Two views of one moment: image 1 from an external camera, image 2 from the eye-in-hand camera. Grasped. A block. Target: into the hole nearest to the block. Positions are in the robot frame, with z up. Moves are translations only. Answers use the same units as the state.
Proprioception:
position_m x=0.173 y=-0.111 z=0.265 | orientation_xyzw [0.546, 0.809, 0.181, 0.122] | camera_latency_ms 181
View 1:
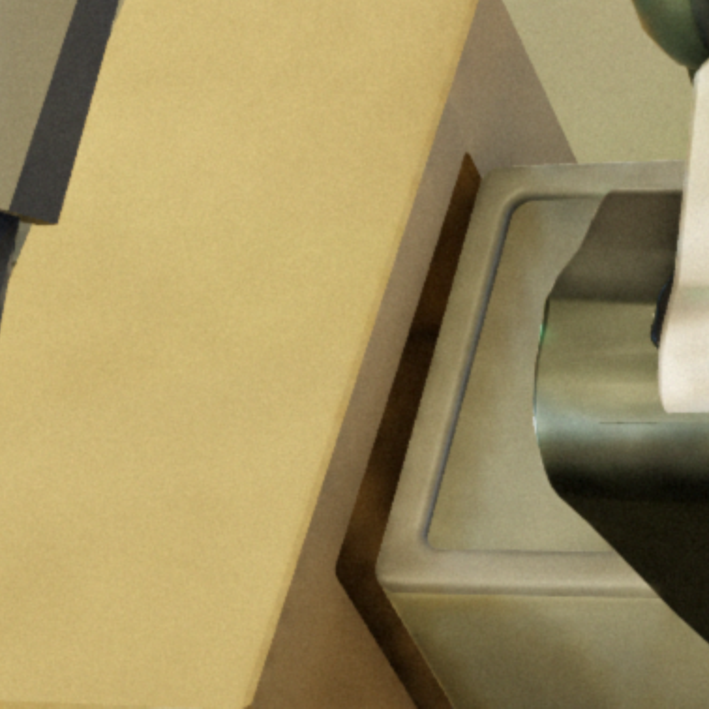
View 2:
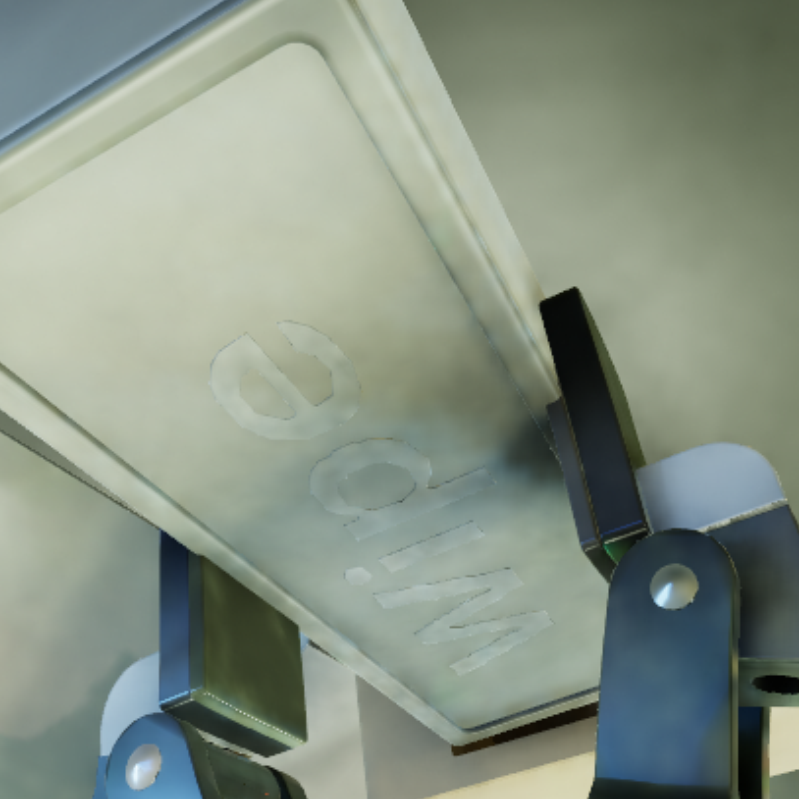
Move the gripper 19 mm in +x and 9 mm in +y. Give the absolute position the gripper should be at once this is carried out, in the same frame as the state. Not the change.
x=0.192 y=-0.102 z=0.265
